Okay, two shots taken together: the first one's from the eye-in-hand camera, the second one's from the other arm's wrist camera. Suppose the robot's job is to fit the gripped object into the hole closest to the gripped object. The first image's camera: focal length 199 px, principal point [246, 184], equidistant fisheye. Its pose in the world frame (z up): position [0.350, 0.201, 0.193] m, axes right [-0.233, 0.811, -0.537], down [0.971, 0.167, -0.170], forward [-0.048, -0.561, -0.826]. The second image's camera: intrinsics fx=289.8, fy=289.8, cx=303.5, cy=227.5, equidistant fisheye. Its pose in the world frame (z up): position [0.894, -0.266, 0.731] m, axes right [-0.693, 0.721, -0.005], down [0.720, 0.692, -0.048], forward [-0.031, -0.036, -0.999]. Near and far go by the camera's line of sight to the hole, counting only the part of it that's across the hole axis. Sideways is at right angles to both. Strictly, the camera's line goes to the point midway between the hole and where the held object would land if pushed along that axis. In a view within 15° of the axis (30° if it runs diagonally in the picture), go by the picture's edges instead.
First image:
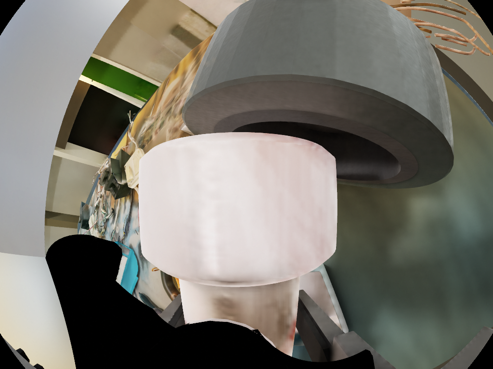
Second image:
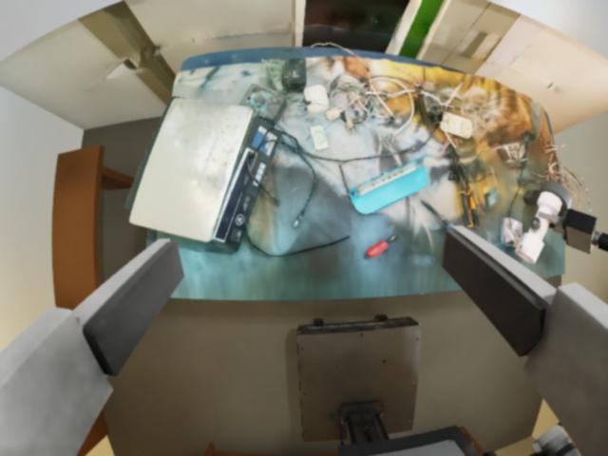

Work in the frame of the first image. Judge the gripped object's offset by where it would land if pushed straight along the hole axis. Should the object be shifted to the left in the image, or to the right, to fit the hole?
It should be shifted to the right.

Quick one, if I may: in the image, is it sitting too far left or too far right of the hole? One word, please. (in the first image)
left

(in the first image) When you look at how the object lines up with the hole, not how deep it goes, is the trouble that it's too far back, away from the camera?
No

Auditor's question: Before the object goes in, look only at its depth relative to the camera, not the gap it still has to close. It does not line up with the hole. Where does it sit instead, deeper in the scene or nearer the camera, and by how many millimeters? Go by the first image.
Nearer the camera, 8.4 mm
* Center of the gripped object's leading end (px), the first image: [237, 158]
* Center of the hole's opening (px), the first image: [314, 159]
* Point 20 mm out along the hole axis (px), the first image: [304, 205]
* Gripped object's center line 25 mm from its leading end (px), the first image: [238, 223]
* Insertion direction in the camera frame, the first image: [0.23, -0.97, 0.05]
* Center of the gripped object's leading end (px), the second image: [551, 198]
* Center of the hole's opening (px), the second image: [551, 203]
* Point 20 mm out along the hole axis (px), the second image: [549, 208]
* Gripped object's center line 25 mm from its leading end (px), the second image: [548, 205]
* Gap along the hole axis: 8.5 mm
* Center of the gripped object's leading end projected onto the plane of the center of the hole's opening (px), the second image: [552, 196]
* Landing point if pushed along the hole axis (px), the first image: [242, 138]
